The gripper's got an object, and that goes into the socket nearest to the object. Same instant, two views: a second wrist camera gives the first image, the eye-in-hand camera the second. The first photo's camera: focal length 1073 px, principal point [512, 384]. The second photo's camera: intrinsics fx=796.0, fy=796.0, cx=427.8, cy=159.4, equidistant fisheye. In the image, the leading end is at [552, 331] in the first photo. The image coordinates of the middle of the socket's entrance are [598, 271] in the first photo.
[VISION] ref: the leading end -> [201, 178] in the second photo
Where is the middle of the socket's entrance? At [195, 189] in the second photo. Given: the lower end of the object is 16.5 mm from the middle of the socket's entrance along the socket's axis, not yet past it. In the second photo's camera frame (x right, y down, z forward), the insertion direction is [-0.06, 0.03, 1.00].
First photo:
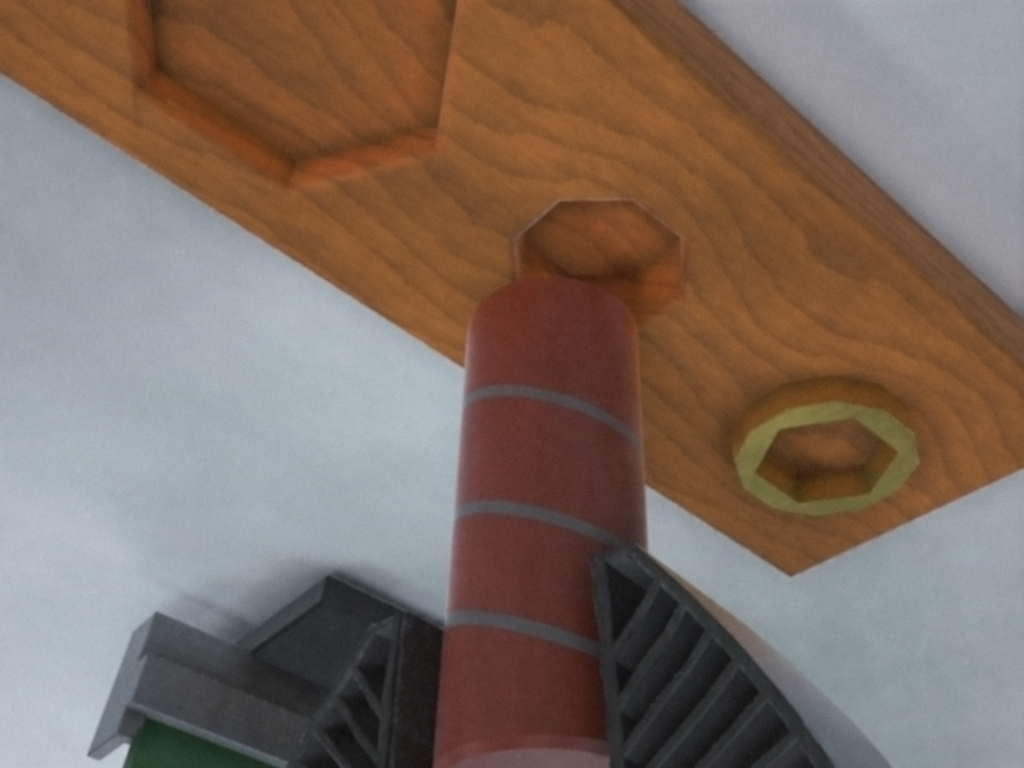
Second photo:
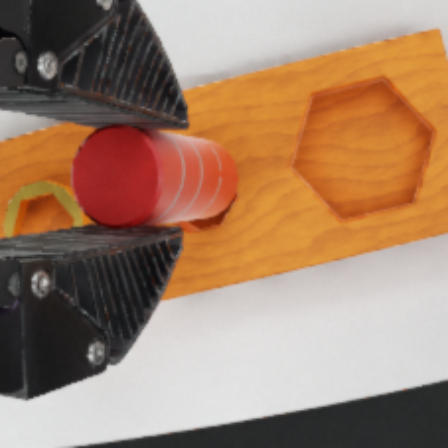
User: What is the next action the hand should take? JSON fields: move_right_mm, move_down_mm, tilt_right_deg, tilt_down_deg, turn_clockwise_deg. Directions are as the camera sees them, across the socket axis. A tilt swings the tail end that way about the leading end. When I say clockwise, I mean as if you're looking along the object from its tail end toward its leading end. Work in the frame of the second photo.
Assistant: {"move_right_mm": -5.7, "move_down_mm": 3.5, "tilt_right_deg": 5, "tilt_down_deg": 0, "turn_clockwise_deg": 0}
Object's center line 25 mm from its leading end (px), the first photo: [550, 477]
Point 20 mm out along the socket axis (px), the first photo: [593, 363]
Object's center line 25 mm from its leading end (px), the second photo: [172, 178]
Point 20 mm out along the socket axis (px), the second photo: [180, 190]
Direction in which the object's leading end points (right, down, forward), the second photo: [0.04, 0.03, 1.00]
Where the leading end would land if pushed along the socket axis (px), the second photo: [212, 179]
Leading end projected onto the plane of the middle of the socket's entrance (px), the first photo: [558, 256]
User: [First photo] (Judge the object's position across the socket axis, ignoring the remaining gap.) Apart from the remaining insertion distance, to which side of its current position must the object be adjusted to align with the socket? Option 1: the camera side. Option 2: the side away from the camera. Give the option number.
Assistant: 2
